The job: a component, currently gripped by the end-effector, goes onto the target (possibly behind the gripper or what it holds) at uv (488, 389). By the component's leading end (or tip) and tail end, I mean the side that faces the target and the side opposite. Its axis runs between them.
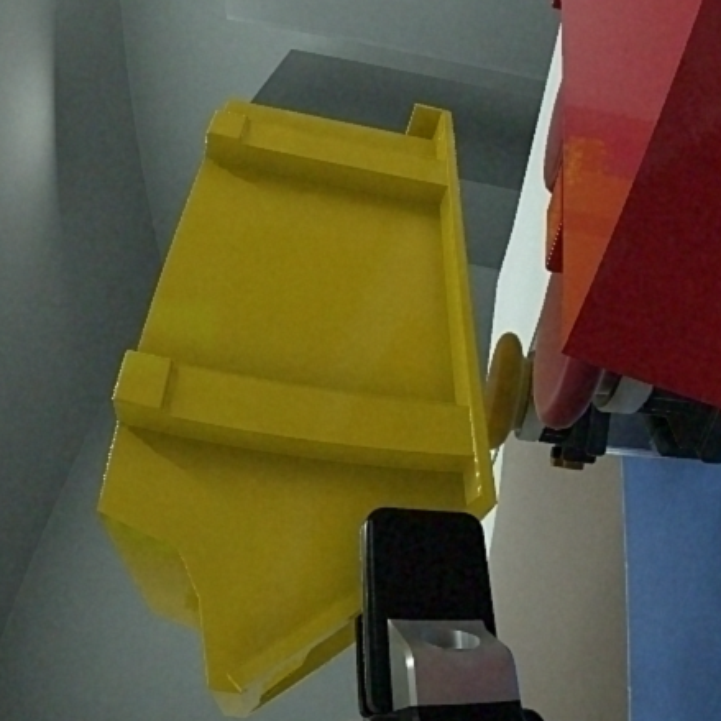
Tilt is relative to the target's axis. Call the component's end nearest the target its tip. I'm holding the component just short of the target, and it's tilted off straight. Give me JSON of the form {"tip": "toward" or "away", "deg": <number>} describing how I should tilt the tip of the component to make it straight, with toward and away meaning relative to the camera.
{"tip": "toward", "deg": 13.4}
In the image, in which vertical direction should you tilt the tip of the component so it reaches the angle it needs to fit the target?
Down
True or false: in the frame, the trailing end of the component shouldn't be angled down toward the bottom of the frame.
True
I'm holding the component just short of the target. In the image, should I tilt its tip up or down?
Down
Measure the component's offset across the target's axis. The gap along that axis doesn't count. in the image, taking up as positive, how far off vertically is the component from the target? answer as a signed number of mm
+2 mm
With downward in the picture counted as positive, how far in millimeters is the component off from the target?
-2 mm
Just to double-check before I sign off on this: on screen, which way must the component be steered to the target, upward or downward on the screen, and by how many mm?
Downward, 2 mm
